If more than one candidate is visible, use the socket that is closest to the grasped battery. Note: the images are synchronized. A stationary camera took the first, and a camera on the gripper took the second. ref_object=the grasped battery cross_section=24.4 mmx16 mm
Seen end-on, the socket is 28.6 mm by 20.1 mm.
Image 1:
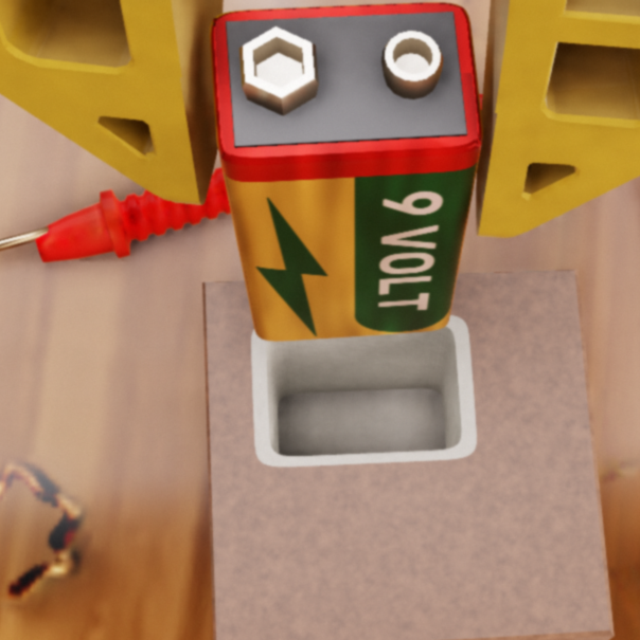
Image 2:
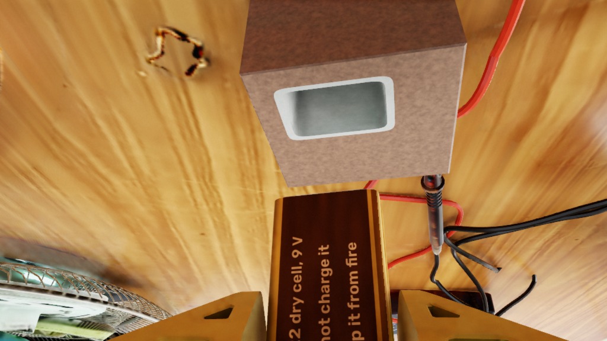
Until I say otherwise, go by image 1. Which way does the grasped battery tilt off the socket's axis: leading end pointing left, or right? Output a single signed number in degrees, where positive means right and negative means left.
0
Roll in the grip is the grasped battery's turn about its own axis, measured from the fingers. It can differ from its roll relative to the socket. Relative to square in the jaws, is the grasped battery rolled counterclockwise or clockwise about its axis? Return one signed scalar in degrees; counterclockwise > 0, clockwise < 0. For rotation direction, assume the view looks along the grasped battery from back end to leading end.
+9
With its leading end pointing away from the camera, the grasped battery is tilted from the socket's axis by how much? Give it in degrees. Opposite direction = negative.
+1
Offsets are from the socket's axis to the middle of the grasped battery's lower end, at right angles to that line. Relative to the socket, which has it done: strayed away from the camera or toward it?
away
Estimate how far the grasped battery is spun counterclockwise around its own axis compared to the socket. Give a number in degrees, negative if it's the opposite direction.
+2
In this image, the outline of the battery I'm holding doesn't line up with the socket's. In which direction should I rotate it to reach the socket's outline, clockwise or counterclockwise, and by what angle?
Clockwise, 2°.
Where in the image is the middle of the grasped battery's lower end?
(348, 279)
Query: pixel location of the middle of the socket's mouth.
(363, 389)
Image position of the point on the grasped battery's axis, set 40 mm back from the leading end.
(346, 109)
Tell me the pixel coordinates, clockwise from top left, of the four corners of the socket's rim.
(265, 330), (453, 323), (463, 449), (270, 458)
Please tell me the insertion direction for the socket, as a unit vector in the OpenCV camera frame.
[-0.08, 0.22, 0.97]
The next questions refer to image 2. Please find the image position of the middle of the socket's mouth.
(336, 111)
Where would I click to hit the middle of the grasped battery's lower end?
(330, 207)
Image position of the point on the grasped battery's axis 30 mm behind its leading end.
(332, 336)
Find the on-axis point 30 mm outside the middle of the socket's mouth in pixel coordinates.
(339, 200)
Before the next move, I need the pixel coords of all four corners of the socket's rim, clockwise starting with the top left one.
(280, 93), (384, 79), (387, 127), (295, 137)
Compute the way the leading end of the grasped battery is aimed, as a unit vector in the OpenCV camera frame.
[0.02, -0.83, 0.55]
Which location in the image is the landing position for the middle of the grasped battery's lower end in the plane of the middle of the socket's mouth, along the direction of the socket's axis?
(328, 105)
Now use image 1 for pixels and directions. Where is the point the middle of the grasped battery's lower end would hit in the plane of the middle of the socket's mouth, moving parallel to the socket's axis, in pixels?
(350, 371)
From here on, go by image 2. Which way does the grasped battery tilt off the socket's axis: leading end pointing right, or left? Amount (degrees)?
0°
